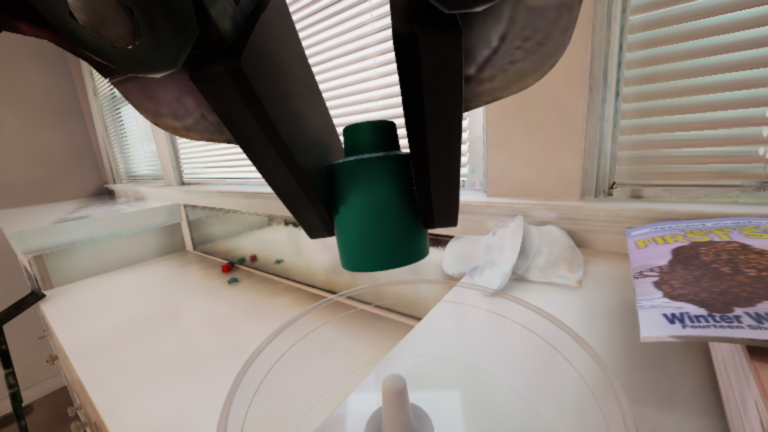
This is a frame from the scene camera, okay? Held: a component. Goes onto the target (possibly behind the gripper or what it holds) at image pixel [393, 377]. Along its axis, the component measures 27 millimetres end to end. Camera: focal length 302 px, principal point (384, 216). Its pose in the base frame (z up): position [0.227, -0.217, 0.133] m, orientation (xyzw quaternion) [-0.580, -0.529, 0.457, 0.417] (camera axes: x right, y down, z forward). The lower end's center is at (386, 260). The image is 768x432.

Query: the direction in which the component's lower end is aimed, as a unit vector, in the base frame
[0.12, 0.03, -0.99]
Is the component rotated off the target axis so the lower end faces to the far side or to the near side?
near side
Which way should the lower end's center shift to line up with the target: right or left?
left
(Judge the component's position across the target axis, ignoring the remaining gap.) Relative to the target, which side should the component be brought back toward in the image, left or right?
Left
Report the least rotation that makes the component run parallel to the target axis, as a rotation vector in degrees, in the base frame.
[-2, 7, 0]
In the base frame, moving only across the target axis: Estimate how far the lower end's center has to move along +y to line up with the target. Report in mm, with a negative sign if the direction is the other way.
-0.9
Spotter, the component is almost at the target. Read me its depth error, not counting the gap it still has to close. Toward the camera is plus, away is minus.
+3.9 mm
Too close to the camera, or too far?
Too close.
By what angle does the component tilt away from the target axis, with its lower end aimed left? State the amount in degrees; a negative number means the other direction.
-2
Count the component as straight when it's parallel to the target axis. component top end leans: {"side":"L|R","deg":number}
{"side":"L","deg":2}
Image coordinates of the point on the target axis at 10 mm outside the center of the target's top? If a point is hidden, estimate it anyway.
(390, 341)
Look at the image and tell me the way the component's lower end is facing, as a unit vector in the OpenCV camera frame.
[0.12, 0.99, 0.11]
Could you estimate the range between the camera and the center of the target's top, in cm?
8.3 cm
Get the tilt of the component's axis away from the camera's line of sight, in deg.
75 deg
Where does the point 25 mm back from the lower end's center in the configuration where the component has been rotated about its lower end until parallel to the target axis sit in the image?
(374, 134)
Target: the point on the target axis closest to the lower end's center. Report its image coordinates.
(381, 253)
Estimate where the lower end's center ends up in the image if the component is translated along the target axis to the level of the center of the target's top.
(398, 389)
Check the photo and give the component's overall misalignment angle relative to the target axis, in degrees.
7 deg
